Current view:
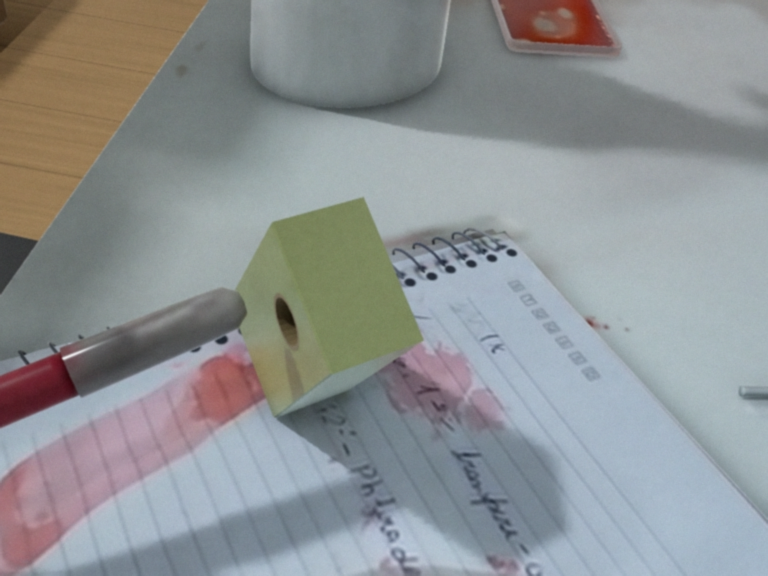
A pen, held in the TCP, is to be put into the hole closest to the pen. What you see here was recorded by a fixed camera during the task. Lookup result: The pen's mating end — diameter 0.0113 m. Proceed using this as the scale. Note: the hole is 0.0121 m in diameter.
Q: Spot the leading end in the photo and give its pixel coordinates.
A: (244, 301)
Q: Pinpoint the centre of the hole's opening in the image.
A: (286, 322)
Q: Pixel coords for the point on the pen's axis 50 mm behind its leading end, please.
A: (27, 391)
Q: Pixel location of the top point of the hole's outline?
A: (278, 297)
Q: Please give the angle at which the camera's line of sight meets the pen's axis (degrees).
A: 82 degrees
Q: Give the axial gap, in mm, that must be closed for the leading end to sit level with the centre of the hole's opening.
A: 7.6 mm
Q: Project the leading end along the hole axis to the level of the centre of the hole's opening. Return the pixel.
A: (274, 292)
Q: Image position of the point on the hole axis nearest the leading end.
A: (256, 332)
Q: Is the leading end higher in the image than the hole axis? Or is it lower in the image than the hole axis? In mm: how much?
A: higher, 7.6 mm
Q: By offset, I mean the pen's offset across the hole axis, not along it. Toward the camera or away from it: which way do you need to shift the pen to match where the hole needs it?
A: Toward
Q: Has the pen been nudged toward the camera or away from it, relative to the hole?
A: Away from it
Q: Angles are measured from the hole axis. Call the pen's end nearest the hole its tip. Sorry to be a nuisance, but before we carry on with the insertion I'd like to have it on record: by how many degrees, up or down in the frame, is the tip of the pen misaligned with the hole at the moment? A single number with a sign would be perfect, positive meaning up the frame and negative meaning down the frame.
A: +5°
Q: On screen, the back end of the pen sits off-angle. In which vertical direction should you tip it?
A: Up
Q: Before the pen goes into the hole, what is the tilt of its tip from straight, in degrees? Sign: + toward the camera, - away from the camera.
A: +7°
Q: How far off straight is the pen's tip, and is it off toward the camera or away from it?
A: 7°, toward the camera
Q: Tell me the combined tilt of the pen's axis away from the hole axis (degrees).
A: 8 degrees
